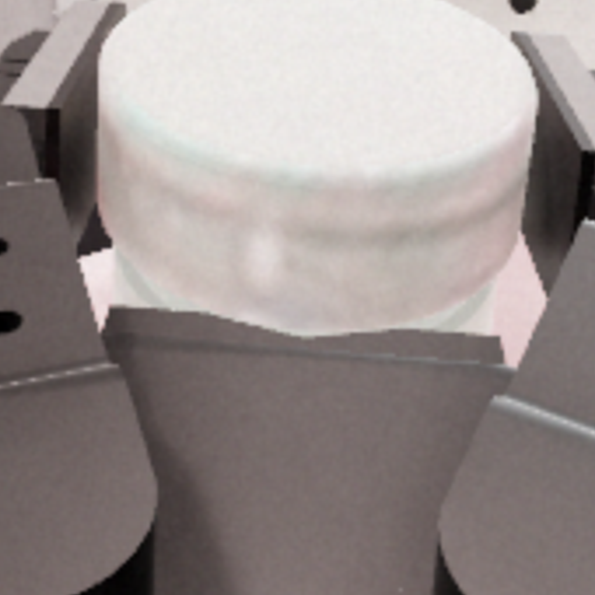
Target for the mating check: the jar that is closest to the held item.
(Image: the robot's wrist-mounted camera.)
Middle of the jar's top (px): (306, 226)
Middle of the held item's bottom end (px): (308, 187)
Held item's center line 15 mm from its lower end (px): (315, 86)
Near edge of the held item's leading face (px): (299, 332)
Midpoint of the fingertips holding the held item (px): (314, 87)
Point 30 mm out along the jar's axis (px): (318, 20)
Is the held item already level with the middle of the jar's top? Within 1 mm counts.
No
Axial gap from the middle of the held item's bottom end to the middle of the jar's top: 5.5 mm
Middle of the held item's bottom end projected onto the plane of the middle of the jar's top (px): (305, 223)
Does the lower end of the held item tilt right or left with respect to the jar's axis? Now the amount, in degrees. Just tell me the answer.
1 degree left
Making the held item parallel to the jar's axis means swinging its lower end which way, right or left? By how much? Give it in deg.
1 degree right
